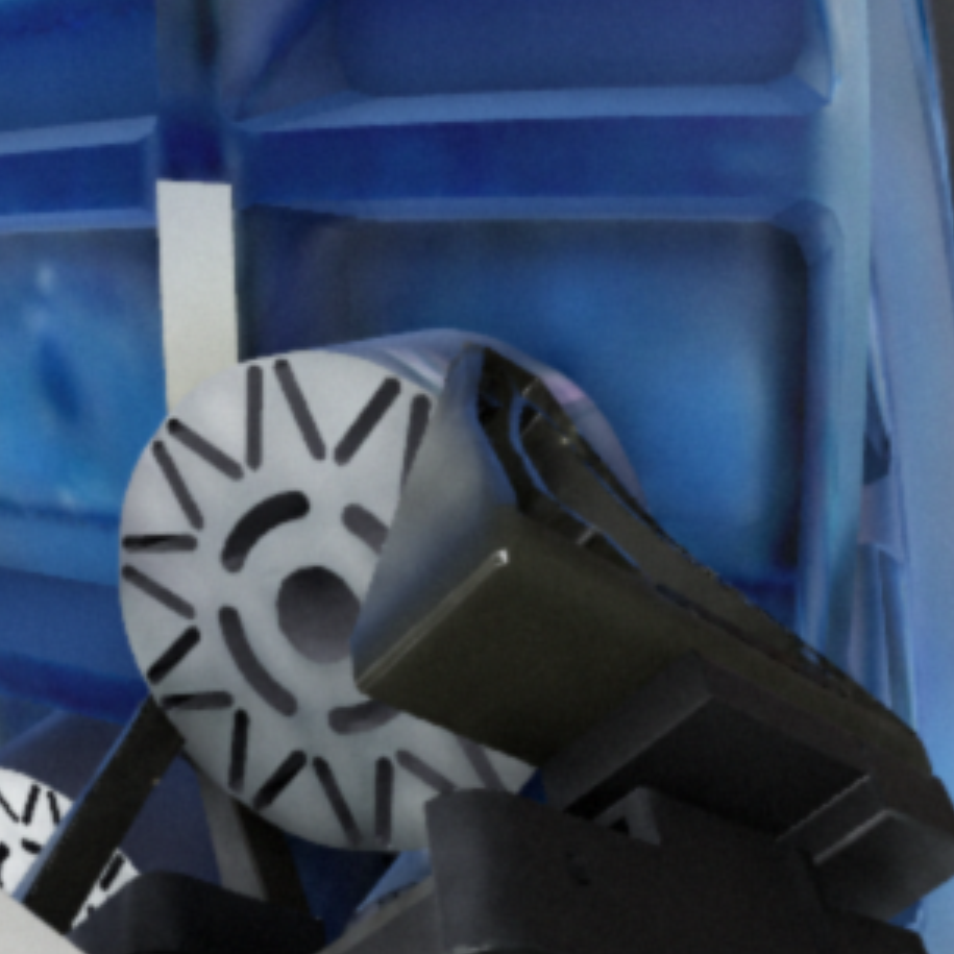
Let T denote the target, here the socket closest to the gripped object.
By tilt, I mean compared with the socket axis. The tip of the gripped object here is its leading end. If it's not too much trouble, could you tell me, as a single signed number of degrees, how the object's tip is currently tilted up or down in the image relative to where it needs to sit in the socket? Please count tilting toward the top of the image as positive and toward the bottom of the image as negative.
-5°
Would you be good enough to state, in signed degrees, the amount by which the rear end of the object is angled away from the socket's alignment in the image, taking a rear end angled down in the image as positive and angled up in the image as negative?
-5°
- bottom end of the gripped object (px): [443, 548]
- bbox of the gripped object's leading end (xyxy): [262, 330, 654, 749]
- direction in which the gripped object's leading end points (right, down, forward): [0.45, -0.13, 0.89]
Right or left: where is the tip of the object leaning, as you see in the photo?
right
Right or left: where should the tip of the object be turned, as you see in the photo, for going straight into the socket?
left
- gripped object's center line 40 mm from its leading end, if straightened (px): [338, 639]
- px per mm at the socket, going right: 5.6
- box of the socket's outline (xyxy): [226, 196, 845, 784]
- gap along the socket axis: 0.79 cm
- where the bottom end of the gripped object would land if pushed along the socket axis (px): [459, 533]
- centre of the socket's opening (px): [517, 491]
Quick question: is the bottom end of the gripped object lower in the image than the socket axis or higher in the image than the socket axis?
lower
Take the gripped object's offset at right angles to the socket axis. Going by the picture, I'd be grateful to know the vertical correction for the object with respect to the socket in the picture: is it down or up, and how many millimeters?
Up, 9.1 mm
